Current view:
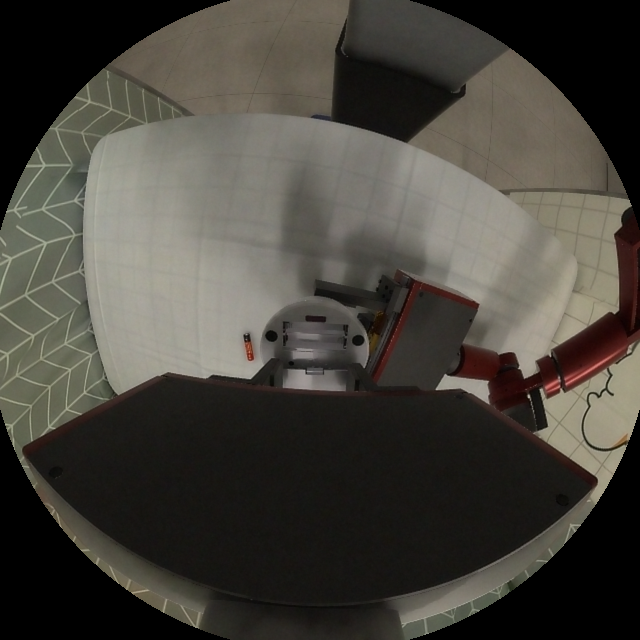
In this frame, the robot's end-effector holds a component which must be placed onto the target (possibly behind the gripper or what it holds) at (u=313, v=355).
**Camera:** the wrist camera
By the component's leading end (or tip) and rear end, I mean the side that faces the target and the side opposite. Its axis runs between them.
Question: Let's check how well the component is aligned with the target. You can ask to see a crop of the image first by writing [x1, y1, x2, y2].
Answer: [230, 260, 420, 450]
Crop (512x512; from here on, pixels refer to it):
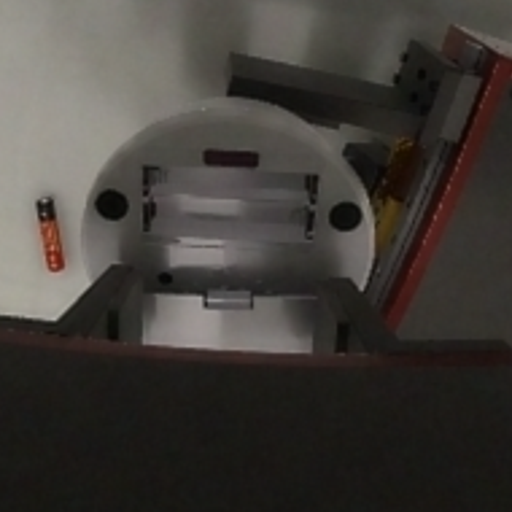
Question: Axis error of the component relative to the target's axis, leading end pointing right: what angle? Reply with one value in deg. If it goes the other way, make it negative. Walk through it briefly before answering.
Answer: Leading end at [229, 293]
10 mm back along its center line: [228, 311]
If it were straight, that would be at [228, 314]
The difference has a component of 0.2 px left
At about 3.65 px/mm, that's 0.2 / 3.65 = 0.1 mm
Its rear end leans asin(0.1 / 10) = 1° that way, so its leading end points right
Final answer: 1
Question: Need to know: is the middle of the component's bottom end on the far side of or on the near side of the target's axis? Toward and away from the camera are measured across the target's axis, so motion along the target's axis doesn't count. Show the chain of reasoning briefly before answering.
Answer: Leading end at [229, 293], target at [226, 257]
Gap along the axis ≈ 4.8 mm
Pushed straight on, it lands at [229, 283]
Its miss has a component of 26.1 px to the far side
Scale that way ≈ 2.83 px/mm
Offset = 26.1 / 2.83 = 9.2 mm
Final answer: far side
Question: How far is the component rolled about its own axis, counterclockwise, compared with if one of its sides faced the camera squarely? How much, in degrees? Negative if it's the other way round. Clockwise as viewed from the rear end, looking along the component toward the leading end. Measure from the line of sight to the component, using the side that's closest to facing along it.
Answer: 3
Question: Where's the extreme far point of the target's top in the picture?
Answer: [219, 366]
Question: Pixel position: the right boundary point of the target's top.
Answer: [373, 265]
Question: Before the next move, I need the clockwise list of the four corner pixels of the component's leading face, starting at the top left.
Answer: [208, 288], [250, 289], [250, 297], [208, 296]
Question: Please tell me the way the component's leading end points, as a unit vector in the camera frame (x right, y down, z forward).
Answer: [0.02, -0.31, 0.95]
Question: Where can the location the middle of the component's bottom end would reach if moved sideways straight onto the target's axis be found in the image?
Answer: [225, 266]
